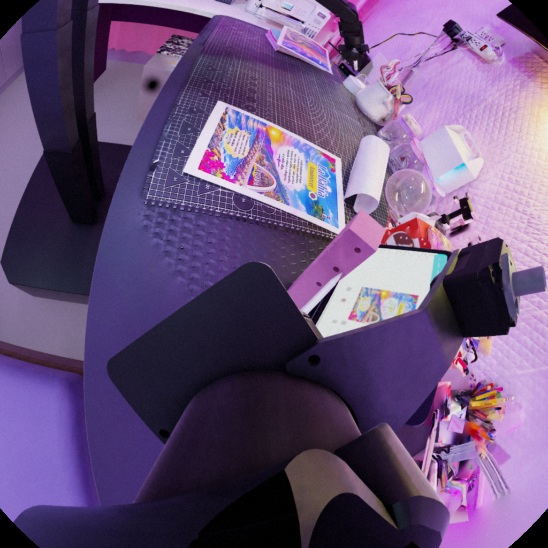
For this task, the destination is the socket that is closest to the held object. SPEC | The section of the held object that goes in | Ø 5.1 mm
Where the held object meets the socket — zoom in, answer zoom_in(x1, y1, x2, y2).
zoom_in(290, 230, 390, 330)
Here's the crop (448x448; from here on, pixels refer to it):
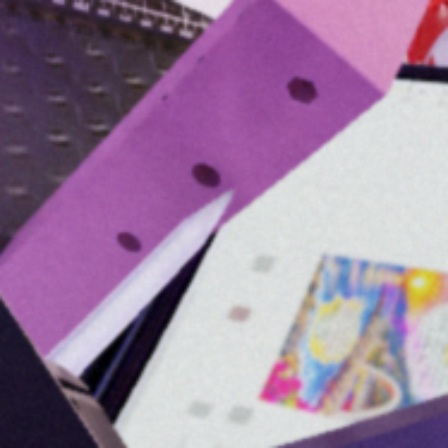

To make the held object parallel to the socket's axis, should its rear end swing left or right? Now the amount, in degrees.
Right, 8°

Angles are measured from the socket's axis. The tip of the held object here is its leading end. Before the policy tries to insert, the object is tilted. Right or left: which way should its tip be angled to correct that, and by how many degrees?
Left, 8 degrees

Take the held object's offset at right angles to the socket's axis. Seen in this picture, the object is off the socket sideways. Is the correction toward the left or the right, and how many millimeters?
Toward the left, 6.8 mm

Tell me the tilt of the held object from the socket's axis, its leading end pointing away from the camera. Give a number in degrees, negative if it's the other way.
11

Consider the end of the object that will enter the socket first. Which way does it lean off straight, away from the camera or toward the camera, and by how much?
Away from the camera, 11°

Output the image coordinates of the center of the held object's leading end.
[232, 191]

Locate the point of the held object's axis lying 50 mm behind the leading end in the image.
[116, 312]

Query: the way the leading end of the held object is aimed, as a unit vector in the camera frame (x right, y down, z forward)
[0.63, -0.46, 0.63]

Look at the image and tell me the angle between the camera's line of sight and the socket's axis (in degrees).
50°

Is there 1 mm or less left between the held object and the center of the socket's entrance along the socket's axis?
Yes

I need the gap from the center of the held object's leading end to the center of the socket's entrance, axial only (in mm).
0.6 mm

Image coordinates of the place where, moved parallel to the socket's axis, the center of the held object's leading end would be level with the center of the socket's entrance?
[233, 189]
